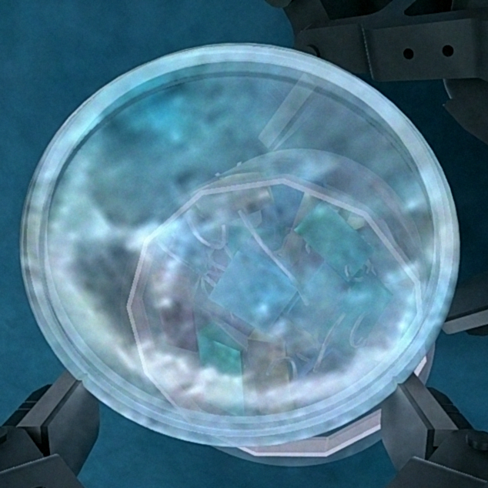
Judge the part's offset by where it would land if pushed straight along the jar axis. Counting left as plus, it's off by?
3.1 mm
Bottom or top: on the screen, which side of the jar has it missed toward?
top
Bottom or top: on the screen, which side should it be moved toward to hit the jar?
bottom
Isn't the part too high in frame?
Yes
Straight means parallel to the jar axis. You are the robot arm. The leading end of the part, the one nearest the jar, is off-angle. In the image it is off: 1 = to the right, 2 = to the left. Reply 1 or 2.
2
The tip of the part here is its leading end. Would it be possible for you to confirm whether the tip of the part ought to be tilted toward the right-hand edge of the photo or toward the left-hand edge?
It ought to be tilted toward the right-hand edge.
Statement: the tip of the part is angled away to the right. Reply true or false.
false
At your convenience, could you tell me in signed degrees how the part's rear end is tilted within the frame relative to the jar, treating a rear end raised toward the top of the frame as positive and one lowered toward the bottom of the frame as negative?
-6°
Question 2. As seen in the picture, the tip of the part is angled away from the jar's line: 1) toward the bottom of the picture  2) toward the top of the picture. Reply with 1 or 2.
2
